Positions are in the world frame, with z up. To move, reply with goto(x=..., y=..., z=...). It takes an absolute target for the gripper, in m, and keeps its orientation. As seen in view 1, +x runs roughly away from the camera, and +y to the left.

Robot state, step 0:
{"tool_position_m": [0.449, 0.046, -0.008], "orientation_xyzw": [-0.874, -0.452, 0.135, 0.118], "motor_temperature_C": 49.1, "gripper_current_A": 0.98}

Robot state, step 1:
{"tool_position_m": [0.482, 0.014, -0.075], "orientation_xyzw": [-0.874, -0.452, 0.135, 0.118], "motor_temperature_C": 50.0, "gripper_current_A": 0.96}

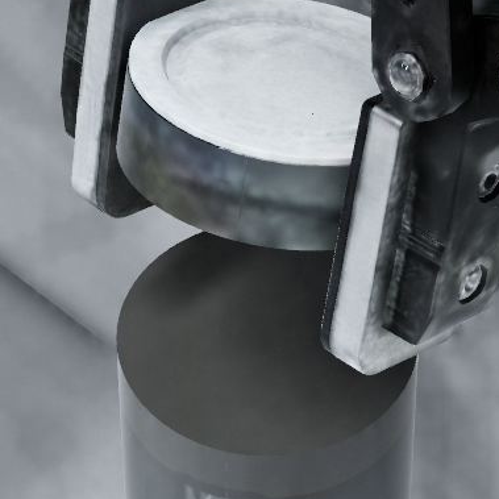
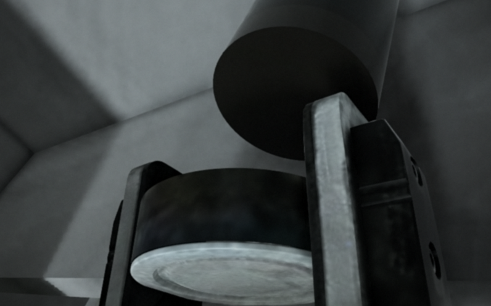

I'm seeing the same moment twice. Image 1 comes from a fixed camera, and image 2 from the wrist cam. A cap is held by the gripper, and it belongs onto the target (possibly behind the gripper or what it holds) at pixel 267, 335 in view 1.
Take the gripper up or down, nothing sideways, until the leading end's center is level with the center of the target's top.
goto(x=0.482, y=0.014, z=-0.110)

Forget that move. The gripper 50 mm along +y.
goto(x=0.482, y=0.064, z=-0.075)

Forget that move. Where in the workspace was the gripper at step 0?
[0.449, 0.046, -0.008]
